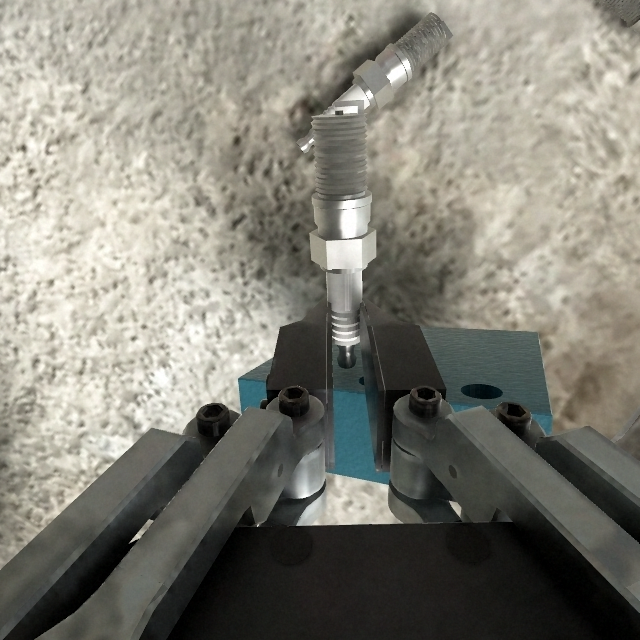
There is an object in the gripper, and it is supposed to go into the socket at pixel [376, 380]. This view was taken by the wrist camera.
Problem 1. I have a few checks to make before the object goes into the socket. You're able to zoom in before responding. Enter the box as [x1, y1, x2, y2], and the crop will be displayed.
[280, 250, 440, 410]
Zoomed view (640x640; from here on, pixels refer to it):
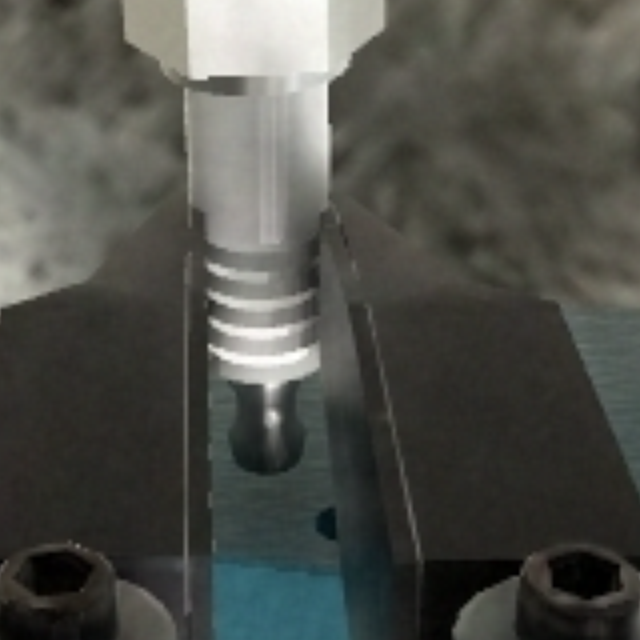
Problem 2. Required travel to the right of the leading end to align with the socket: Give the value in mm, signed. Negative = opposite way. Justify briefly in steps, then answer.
Leading end at (267, 455), socket at (385, 522)
Gap along the axis ≈ 3.2 mm
Pushed straight in, it lands at (269, 492)
Its miss has a component of 115.6 px to the left
Scale that way ≈ 12.68 px/mm
Offset = 115.6 / 12.68 = 9.1 mm
Answer: 9.1
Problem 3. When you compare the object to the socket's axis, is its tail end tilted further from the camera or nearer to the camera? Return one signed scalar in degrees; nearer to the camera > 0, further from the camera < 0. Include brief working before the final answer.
If it were straight, the object would be seen about 71° from end-on
It's seen about 56° from end-on
Its tail end leans 71 - 56 = 15° nearer to the camera, so its leading end points further from the camera
Answer: 15
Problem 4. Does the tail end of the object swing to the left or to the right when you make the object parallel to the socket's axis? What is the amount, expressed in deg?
left, 1°
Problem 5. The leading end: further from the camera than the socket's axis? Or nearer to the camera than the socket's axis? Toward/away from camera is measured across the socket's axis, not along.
further
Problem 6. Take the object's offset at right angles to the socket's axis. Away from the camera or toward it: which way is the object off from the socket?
away
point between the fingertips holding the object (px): (257, 217)
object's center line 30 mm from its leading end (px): (256, 112)
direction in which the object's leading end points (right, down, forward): [0.06, 0.88, 0.47]
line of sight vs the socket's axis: 69°
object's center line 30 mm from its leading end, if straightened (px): (251, 85)
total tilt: 15°
